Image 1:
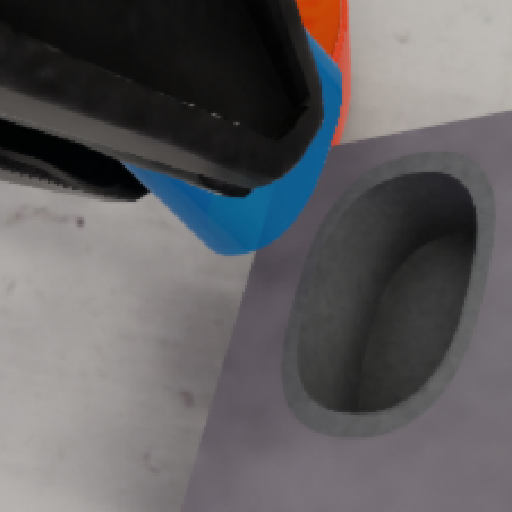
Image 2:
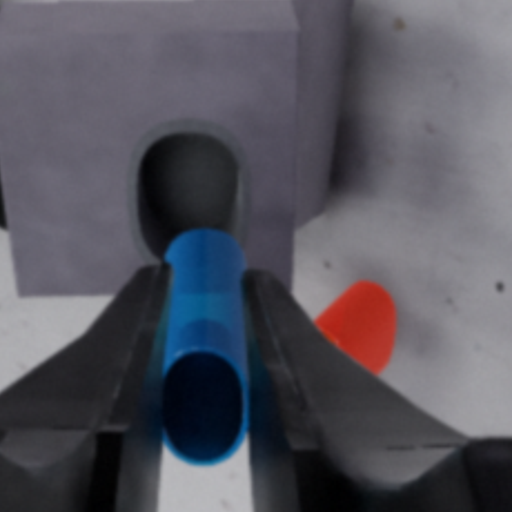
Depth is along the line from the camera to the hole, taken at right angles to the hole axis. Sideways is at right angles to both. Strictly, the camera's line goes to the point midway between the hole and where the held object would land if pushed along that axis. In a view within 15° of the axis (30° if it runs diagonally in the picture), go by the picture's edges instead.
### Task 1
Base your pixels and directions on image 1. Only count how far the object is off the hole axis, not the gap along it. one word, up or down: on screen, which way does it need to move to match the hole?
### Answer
down
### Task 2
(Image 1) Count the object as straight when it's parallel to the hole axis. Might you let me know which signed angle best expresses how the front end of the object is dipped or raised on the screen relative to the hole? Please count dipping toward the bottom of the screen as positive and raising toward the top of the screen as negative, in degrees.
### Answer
+2°
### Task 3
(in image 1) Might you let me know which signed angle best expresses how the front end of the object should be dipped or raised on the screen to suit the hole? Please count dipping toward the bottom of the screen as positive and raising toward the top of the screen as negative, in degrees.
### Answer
-2°
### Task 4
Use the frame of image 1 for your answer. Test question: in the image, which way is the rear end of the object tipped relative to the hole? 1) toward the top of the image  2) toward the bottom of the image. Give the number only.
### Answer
1
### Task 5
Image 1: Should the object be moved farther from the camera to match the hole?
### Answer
No
